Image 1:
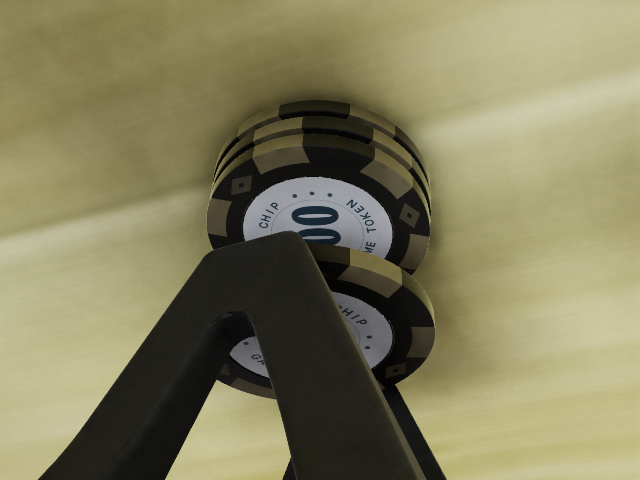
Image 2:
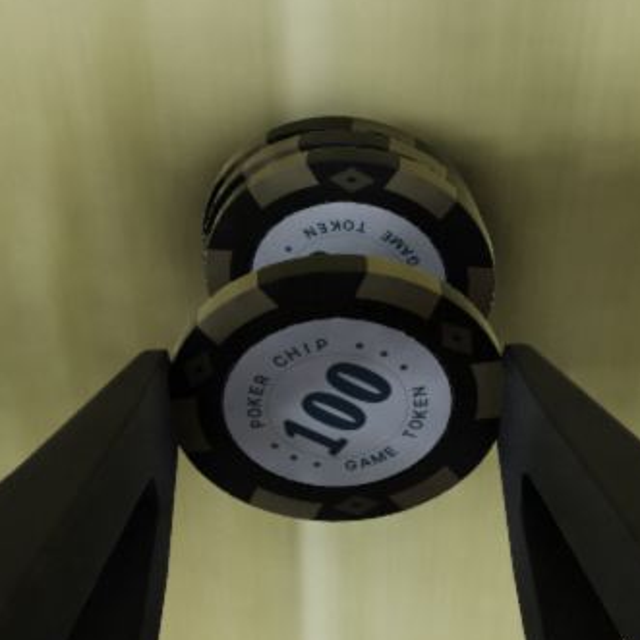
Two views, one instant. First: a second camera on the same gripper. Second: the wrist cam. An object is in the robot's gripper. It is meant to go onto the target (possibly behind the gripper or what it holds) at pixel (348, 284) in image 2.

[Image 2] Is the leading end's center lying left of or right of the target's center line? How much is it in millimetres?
0.1 mm right
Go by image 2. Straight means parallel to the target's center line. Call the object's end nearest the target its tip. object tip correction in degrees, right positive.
6
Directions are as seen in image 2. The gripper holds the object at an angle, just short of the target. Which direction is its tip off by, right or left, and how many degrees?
Left, 6 degrees
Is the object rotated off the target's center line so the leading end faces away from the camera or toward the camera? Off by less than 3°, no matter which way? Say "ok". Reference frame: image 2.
ok
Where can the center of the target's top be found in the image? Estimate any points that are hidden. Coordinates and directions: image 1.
(317, 235)
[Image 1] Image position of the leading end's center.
(307, 323)
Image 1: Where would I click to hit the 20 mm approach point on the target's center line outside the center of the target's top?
(309, 321)
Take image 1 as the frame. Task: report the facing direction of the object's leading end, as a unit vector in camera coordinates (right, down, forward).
[0.01, -0.76, 0.65]
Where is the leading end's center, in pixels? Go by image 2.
(336, 389)
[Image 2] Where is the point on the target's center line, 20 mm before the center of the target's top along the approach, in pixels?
(336, 385)
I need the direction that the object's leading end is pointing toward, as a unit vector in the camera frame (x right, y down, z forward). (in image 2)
[-0.01, -0.53, 0.85]
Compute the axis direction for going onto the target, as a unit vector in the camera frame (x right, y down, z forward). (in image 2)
[0.09, -0.54, 0.84]
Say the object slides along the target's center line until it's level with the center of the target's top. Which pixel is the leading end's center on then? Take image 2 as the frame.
(348, 285)
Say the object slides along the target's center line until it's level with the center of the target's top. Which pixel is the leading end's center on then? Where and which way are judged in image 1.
(316, 235)
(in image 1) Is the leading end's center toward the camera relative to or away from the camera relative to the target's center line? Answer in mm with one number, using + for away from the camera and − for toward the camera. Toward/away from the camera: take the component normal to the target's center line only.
0.2
